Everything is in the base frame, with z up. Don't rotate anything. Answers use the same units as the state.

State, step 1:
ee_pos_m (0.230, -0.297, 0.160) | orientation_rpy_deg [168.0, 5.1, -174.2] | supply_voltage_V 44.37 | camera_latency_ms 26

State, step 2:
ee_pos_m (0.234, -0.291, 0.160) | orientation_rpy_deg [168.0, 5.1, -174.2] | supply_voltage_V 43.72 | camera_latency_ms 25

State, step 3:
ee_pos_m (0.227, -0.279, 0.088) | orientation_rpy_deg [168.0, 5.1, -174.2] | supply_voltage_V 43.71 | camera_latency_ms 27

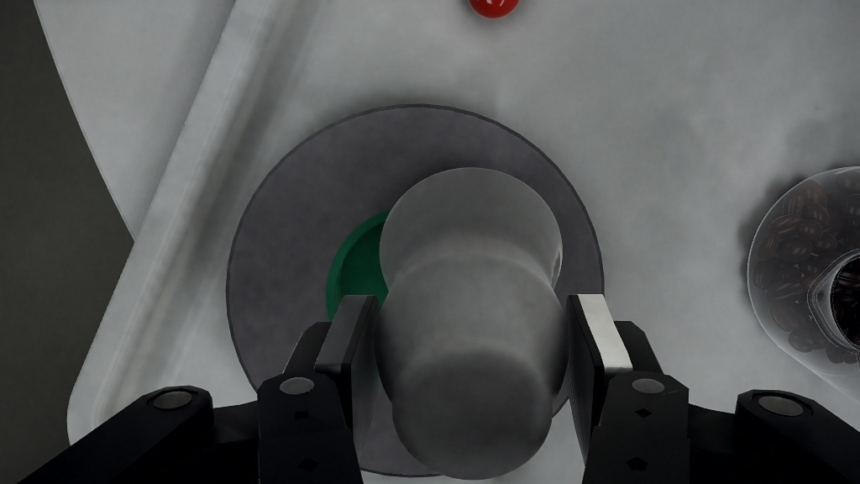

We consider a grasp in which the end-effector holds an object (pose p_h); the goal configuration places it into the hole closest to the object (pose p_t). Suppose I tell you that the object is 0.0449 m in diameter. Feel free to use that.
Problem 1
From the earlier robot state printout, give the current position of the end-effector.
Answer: (0.227, -0.279, 0.088)
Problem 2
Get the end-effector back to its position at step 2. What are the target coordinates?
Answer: (0.234, -0.291, 0.160)
